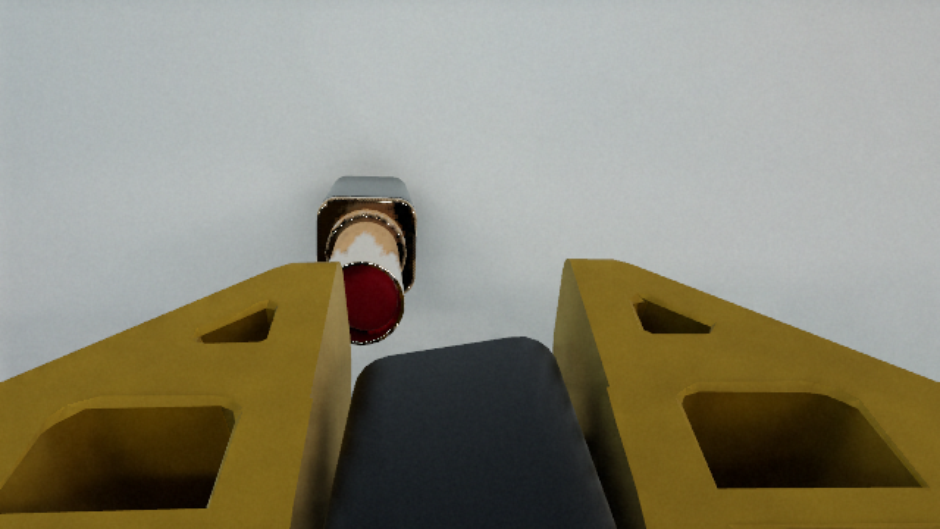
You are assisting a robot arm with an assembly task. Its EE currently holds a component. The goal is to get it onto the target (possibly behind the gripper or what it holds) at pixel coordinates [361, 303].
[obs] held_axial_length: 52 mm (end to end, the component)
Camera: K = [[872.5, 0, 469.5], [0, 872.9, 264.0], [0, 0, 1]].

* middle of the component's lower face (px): [465, 440]
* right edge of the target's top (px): [405, 302]
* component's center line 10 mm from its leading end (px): [471, 515]
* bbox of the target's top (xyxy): [317, 260, 405, 346]
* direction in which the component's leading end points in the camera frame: [-0.04, -0.27, 0.96]
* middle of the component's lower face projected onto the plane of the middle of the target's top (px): [437, 333]

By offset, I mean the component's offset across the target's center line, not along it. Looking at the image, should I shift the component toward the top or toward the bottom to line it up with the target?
Shift it toward the top of the image.

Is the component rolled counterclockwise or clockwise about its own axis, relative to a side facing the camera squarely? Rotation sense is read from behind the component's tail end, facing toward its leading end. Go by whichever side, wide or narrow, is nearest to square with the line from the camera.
counterclockwise

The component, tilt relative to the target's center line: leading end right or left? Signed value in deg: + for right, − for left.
+4

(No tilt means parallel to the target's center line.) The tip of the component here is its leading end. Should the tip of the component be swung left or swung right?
It should be swung left.

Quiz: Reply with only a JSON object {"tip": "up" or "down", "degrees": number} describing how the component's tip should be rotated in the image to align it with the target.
{"tip": "down", "degrees": 6}

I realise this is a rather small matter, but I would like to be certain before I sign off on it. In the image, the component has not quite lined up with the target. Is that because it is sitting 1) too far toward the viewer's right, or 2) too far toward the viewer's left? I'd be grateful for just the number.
1

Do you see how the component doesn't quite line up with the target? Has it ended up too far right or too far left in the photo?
It's ended up too far right.
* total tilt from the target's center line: 7°
